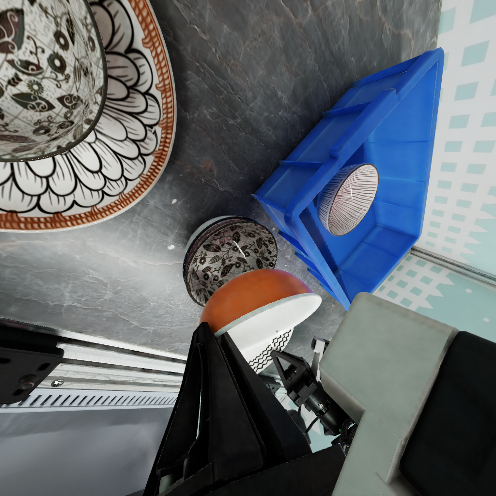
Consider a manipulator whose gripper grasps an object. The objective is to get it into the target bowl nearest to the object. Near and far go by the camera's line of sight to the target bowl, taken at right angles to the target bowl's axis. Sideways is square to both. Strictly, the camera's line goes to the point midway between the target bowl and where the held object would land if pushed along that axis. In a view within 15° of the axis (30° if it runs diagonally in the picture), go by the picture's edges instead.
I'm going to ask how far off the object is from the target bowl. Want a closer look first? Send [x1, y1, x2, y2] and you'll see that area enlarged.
[140, 220, 310, 390]
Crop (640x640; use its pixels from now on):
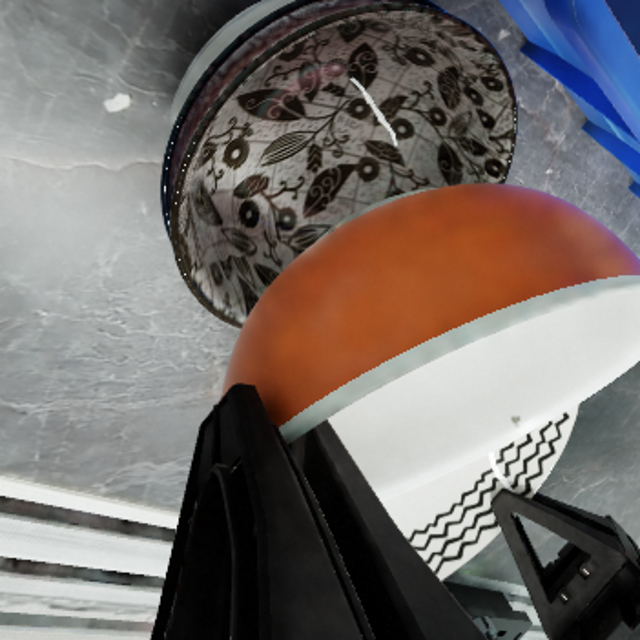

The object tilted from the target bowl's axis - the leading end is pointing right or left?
right

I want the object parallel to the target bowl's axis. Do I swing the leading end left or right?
left

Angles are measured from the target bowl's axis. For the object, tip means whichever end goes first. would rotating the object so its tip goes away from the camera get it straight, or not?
yes
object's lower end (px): (390, 243)
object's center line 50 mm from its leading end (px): (467, 421)
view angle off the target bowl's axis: 44°
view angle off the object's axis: 65°
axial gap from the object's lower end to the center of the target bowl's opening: 26 mm
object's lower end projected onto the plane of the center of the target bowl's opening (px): (348, 194)
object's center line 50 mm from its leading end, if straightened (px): (498, 373)
